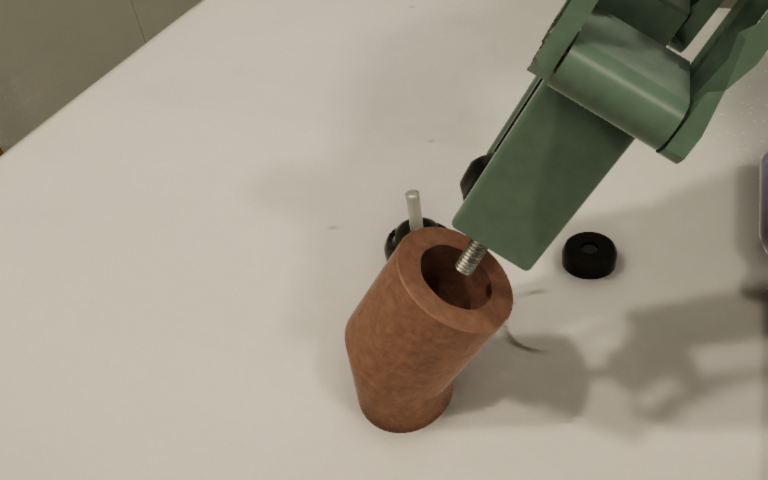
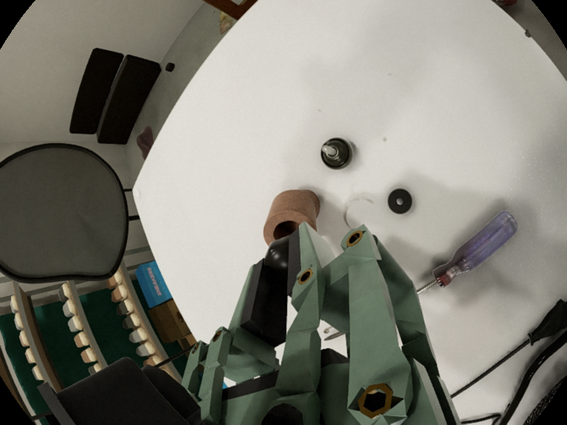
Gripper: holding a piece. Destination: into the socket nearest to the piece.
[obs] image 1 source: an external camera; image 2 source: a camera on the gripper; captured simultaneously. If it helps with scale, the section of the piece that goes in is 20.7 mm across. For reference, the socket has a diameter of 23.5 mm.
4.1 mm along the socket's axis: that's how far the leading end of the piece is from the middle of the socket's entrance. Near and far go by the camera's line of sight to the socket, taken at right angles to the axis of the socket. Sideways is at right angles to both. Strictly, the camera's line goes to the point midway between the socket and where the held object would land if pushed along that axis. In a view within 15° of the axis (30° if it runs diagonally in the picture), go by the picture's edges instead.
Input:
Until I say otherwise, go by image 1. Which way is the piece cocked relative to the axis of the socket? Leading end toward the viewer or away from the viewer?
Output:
Toward
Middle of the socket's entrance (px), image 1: (456, 276)
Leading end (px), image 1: (464, 268)
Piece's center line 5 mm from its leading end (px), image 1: (471, 256)
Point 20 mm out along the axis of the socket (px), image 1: (490, 232)
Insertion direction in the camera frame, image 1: [-0.41, 0.63, 0.66]
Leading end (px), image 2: (289, 238)
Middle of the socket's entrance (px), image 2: (289, 235)
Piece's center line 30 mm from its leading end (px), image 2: (287, 261)
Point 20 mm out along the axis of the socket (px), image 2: (287, 252)
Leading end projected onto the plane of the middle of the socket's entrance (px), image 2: (290, 235)
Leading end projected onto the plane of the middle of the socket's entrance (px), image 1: (457, 276)
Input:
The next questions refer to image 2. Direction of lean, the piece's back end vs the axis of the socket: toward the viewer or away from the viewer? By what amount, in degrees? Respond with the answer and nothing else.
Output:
Toward, 7°
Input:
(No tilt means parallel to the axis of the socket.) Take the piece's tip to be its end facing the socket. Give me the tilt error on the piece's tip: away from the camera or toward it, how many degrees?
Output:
Away from the camera, 7°
